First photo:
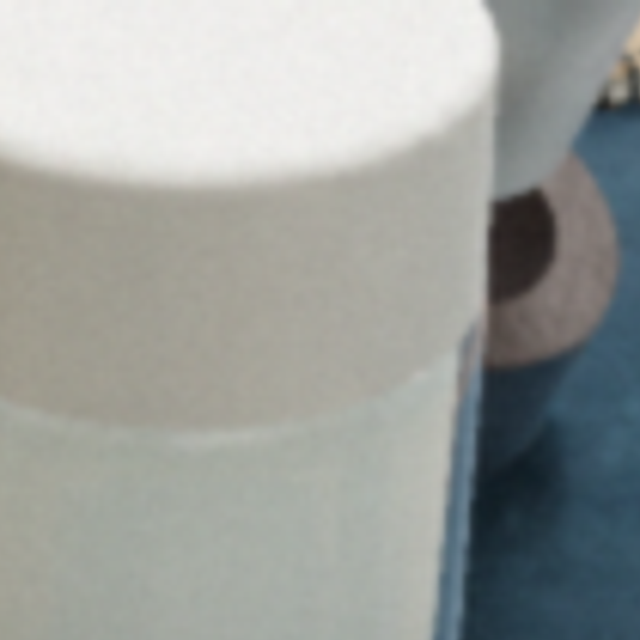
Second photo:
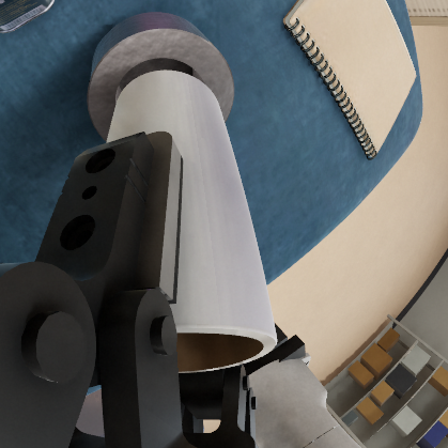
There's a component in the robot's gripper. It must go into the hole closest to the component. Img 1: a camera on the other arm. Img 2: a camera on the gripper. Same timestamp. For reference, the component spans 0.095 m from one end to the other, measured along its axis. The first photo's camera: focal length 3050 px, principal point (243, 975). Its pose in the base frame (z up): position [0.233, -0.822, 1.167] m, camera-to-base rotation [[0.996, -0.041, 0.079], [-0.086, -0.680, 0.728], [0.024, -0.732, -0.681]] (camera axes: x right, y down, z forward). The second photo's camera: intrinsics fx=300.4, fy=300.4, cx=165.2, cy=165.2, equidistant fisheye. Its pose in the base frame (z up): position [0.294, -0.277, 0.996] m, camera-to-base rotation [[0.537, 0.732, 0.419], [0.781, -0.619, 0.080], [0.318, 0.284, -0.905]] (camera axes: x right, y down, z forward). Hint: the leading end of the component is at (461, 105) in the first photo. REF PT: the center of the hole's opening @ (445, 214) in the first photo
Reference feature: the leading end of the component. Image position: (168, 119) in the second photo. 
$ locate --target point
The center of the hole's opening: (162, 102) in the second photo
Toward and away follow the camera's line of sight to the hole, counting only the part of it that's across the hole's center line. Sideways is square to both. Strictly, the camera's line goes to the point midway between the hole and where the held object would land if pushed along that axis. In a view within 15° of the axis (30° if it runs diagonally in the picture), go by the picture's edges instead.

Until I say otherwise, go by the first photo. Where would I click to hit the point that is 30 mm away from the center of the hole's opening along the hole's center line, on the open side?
(494, 118)
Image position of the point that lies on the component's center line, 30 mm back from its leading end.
(506, 14)
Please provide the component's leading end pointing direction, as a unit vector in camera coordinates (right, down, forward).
[-0.23, 0.33, 0.92]
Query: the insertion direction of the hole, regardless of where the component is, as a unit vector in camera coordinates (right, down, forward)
[-0.27, 0.44, 0.86]
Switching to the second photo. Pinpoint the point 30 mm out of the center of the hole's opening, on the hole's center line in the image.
(171, 133)
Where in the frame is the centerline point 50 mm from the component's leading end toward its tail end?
(170, 208)
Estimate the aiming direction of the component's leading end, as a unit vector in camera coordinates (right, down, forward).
[-0.01, -0.66, 0.75]
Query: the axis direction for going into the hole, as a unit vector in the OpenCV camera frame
[-0.13, -0.64, 0.76]
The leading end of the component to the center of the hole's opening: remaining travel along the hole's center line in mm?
29.7 mm
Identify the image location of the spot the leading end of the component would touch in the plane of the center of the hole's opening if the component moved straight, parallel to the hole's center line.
(160, 90)
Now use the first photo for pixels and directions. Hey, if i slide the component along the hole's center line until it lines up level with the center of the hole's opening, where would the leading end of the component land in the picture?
(414, 201)
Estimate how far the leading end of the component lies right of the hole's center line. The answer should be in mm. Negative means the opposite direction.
-7.1
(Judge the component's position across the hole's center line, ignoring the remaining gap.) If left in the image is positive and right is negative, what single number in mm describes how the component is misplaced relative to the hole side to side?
+7.1 mm
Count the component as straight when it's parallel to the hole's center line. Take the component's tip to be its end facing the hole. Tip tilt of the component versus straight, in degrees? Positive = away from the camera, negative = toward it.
+7°
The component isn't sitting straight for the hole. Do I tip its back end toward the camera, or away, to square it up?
Away
